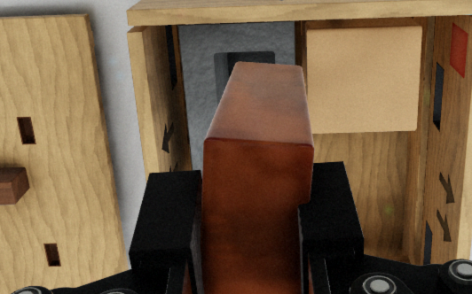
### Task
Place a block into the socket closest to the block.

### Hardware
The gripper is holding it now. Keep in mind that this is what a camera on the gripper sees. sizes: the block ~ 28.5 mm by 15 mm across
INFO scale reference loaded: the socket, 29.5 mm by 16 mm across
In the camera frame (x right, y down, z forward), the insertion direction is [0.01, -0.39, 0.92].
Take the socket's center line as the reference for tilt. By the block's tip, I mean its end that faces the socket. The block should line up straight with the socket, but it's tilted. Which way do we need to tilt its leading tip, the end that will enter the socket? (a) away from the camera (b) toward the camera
b

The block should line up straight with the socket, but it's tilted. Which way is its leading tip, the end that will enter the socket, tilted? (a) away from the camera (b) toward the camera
a

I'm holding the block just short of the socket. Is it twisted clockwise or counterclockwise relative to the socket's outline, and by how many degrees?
Clockwise, 6 degrees.

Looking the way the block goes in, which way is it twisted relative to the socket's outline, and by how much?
Clockwise, 6°

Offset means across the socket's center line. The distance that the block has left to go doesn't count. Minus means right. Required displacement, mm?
5 mm

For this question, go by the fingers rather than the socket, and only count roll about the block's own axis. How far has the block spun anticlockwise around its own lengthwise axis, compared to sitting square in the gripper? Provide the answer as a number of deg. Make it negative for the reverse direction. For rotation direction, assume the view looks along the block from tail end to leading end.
-7

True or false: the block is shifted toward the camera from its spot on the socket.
True

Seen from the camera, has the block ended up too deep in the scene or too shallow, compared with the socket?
Too shallow
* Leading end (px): [265, 124]
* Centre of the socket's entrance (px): [247, 105]
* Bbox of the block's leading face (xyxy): [229, 60, 302, 183]
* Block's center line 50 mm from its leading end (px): [256, 213]
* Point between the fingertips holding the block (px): [249, 211]
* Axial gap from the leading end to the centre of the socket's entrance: 25 mm
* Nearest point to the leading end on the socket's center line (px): [241, 138]
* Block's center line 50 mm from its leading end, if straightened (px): [255, 231]
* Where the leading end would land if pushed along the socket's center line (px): [267, 93]
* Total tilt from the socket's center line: 4°
